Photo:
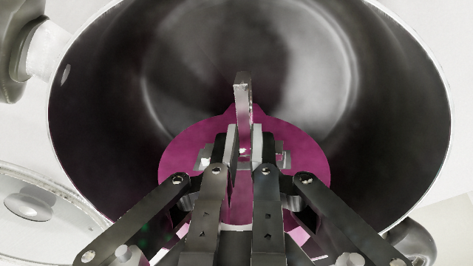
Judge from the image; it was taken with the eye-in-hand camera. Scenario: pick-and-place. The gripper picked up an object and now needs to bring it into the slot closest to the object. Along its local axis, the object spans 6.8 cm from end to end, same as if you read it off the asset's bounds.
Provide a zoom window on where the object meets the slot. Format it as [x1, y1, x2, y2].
[150, 50, 310, 210]
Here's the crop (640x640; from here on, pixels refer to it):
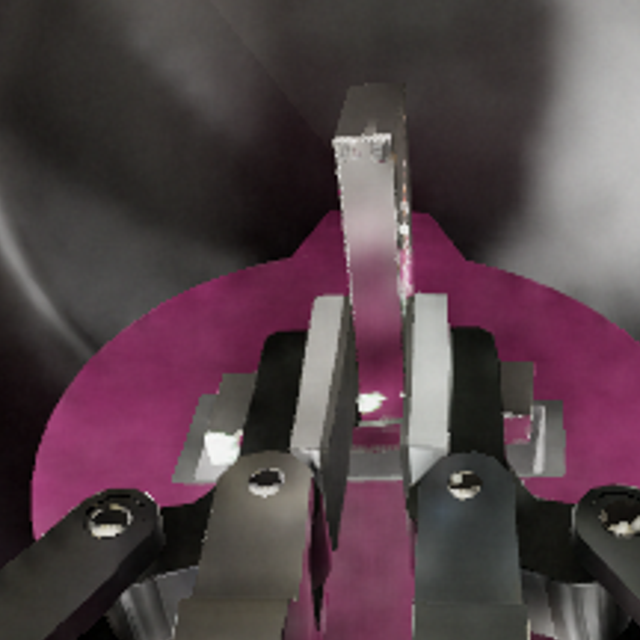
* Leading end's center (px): (375, 427)
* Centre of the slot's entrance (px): (375, 441)
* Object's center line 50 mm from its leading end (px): (350, 211)
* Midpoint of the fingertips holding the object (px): (382, 333)
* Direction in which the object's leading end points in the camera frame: [0.09, 0.70, 0.71]
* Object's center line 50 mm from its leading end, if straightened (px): (379, 189)
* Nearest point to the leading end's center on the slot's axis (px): (375, 428)
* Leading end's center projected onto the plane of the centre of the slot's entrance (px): (375, 440)
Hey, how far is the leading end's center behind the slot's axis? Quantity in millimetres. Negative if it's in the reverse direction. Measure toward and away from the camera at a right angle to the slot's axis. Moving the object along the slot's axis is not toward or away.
0
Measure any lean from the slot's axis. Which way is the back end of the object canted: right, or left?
It's canted left.
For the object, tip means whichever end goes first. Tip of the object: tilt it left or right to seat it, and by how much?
Left by 5°
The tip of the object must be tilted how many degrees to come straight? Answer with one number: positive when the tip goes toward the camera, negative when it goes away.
+6°
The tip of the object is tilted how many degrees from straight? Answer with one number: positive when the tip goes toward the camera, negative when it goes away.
-6°
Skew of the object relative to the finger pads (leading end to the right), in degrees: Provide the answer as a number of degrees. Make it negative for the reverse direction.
1
